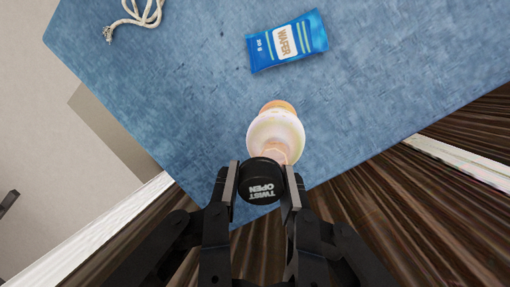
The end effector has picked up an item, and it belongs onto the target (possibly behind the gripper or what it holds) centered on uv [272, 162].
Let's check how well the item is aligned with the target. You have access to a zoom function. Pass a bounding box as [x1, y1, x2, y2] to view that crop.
[220, 110, 320, 210]
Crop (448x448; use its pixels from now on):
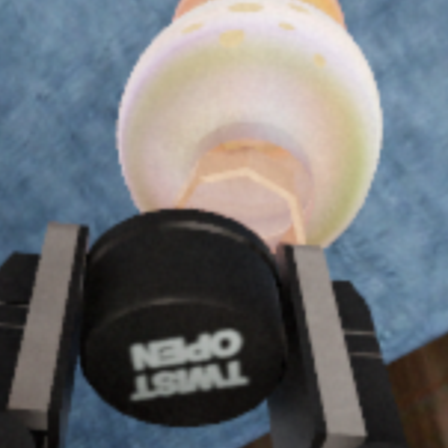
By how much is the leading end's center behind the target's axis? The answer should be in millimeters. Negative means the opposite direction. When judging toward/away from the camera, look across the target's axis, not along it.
-0.6
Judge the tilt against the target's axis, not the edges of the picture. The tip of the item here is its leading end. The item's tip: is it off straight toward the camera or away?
Toward, by 17°.
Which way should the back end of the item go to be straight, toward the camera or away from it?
Toward the camera, by 17°.
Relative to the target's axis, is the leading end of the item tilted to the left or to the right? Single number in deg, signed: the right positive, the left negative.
-10
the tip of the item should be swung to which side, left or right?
right
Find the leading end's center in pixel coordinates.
(179, 283)
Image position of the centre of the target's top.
(235, 233)
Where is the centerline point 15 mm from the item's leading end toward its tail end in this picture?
(180, 357)
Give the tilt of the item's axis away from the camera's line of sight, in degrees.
46°
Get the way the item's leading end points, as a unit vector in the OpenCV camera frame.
[0.02, -0.60, 0.80]
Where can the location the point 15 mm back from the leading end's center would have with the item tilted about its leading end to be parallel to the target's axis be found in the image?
(166, 332)
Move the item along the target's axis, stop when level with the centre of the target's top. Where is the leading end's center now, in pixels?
(196, 221)
